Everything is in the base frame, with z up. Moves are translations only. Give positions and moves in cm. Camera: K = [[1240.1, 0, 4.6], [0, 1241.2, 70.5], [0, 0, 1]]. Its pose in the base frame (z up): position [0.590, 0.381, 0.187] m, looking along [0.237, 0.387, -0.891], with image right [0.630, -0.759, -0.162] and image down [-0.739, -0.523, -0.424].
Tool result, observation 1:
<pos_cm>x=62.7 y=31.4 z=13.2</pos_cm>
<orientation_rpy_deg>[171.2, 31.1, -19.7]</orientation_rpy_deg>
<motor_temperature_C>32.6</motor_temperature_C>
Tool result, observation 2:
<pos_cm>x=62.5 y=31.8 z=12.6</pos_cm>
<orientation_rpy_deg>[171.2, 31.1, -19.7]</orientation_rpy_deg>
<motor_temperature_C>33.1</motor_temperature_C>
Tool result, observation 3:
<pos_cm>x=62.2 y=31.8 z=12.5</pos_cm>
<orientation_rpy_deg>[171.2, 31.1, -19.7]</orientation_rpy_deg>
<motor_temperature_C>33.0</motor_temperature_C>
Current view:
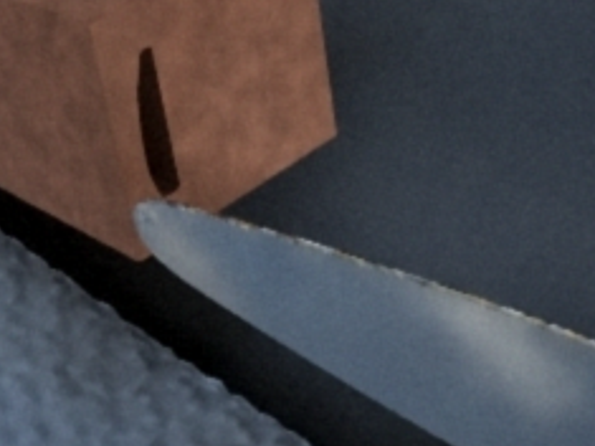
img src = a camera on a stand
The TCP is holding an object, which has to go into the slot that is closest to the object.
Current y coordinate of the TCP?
31.8
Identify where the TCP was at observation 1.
x=62.7 y=31.4 z=13.2
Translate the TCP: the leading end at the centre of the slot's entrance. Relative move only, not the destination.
x=1.0 y=0.5 z=0.1
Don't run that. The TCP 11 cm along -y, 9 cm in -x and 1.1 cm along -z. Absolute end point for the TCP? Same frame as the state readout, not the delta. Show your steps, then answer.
Now at x=62.2 y=31.8 z=12.5
Move by x=-9.0 y=-11.0 z=-1.1
x: 62.2 - 9.0 = 53.2
y: 31.8 - 11.0 = 20.8
z: 12.5 - 1.1 = 11.4
Answer: x=53.2 y=20.8 z=11.4
